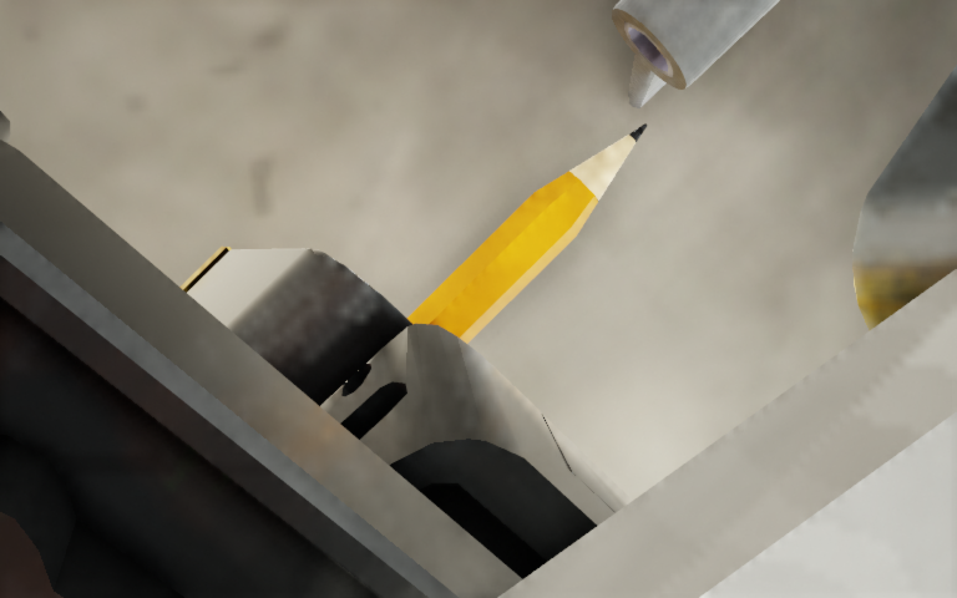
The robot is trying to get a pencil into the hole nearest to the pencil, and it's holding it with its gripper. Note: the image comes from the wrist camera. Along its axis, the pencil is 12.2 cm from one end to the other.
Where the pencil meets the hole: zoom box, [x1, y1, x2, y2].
[440, 0, 770, 330]
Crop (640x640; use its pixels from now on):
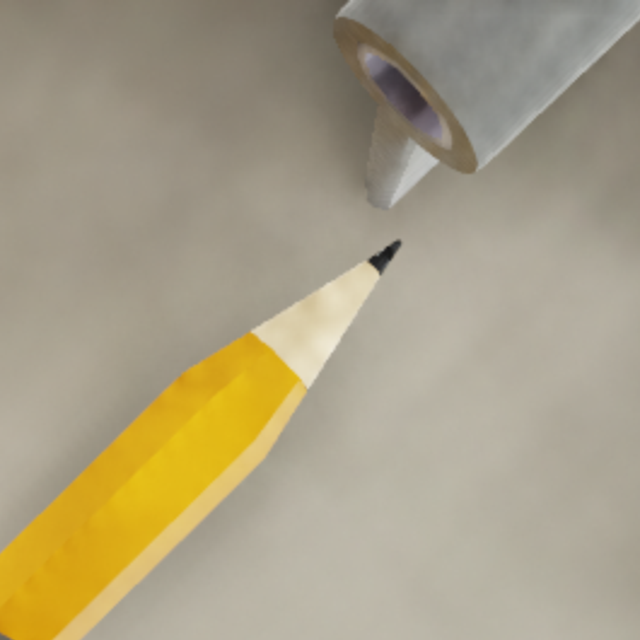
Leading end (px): (400, 241)
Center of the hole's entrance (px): (404, 96)
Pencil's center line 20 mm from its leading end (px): (180, 459)
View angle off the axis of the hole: 76°
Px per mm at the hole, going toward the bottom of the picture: 16.4
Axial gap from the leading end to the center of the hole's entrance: 4.8 mm
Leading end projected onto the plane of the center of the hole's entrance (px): (454, 190)

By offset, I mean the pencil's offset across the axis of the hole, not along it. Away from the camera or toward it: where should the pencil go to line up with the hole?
Toward it

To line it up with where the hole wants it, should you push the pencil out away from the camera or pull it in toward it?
Pull in
